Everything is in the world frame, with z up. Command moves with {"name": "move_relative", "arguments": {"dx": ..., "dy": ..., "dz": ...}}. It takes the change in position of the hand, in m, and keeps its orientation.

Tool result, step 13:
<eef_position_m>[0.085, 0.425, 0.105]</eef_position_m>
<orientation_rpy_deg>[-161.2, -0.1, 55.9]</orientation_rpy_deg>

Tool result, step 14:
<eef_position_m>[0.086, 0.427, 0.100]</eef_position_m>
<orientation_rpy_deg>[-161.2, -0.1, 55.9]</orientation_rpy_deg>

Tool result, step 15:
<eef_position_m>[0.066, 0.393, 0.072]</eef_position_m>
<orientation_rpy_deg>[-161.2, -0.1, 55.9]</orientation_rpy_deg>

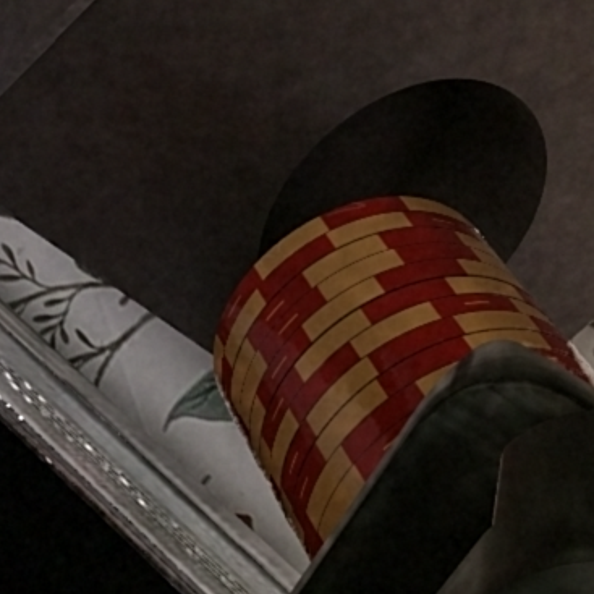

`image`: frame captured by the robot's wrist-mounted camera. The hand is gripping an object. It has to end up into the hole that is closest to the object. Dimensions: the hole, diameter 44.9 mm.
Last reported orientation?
[-161.2, -0.1, 55.9]
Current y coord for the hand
0.393
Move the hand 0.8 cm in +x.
{"name": "move_relative", "arguments": {"dx": 0.008, "dy": 0.000, "dz": 0.000}}
